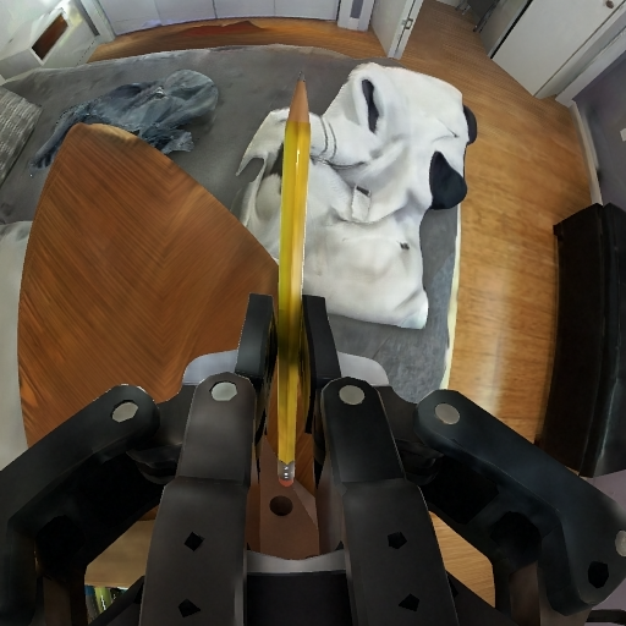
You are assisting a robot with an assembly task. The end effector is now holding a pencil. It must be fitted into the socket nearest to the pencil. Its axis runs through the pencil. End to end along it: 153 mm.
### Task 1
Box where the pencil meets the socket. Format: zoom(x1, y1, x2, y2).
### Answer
zoom(200, 440, 330, 570)
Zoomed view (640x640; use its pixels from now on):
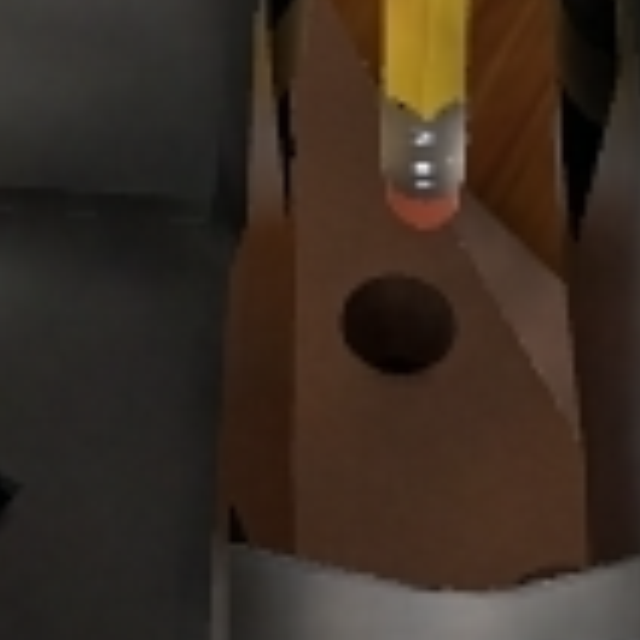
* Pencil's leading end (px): (422,201)
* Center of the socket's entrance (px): (398,323)
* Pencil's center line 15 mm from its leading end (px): (424,106)
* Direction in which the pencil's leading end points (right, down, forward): [-0.07, 0.90, 0.43]
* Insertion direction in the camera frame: [-0.07, 0.90, 0.42]
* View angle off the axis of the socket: 30°
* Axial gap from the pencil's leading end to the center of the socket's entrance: 33.6 mm
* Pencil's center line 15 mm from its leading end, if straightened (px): (425,104)
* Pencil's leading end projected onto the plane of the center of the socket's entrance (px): (418,368)
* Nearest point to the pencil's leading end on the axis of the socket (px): (399,150)

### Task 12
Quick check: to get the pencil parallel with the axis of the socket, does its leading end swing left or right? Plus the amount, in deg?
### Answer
0°

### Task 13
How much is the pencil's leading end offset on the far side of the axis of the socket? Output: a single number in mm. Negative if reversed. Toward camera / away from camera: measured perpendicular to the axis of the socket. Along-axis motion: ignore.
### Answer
-5.9
